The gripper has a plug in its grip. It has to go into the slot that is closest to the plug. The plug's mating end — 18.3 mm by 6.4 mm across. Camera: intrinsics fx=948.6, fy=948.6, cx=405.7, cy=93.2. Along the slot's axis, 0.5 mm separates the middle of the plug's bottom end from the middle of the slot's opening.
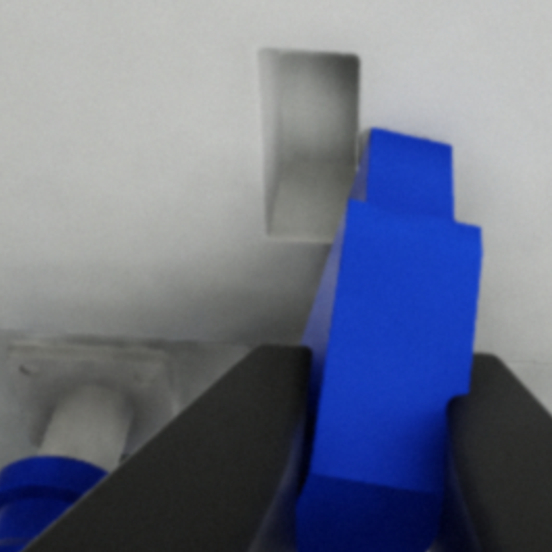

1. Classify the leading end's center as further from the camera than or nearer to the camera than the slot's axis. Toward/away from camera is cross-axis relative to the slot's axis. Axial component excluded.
further
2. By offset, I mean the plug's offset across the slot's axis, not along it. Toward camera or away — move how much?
5.4 mm toward the camera.
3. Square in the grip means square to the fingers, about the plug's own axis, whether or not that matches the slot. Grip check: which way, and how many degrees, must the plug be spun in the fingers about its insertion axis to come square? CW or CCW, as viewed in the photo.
CCW 12°
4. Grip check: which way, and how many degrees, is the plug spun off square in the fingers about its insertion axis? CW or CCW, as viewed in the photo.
CW 12°
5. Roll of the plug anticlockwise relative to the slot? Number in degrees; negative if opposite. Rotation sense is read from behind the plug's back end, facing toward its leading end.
-13
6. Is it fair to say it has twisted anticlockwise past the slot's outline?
No
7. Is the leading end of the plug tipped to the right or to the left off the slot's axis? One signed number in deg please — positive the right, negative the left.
-1
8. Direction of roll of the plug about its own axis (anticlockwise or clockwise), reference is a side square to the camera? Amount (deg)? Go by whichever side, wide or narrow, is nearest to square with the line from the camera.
clockwise, 12°
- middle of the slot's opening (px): [309, 155]
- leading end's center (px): [382, 218]
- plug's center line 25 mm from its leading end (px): [365, 509]
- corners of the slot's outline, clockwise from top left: [255, 49], [360, 56], [355, 245], [265, 239]
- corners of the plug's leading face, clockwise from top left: [371, 126], [452, 145], [391, 297], [320, 282]
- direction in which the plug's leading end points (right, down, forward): [0.02, -0.61, 0.80]
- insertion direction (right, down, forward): [0.04, -0.60, 0.80]
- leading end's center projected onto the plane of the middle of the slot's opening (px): [382, 214]
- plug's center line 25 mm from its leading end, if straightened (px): [358, 508]
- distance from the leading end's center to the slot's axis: 8.4 mm
